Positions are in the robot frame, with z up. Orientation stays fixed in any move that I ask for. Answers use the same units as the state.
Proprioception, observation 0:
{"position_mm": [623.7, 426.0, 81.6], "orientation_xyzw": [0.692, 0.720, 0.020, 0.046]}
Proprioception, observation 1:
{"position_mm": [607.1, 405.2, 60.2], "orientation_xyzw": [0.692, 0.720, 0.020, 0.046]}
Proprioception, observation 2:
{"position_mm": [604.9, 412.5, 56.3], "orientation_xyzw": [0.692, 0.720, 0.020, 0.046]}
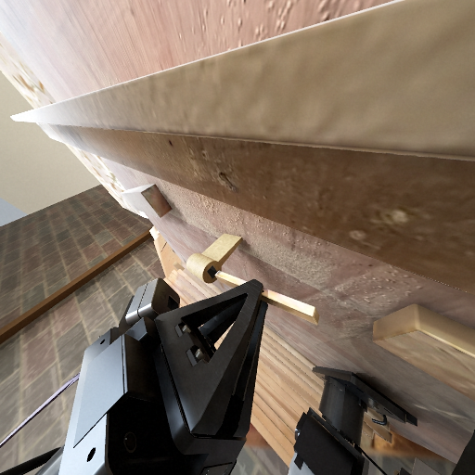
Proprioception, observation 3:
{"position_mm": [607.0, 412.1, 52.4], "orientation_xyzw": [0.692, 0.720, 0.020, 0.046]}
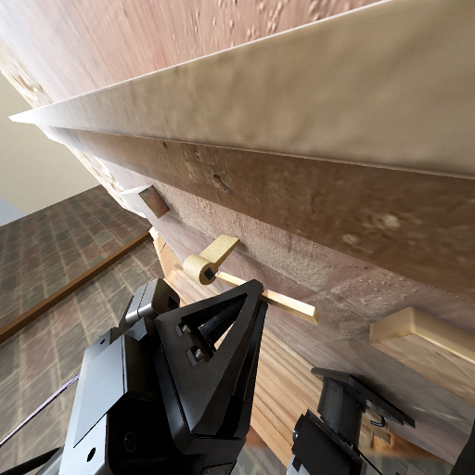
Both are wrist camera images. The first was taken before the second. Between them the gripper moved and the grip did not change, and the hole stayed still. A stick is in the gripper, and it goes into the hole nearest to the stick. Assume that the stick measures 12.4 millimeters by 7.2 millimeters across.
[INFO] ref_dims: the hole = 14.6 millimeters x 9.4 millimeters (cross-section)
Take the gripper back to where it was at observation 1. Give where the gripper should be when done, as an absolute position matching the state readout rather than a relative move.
[607.1, 405.2, 60.2]

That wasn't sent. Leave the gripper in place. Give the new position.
[607.0, 412.1, 52.4]
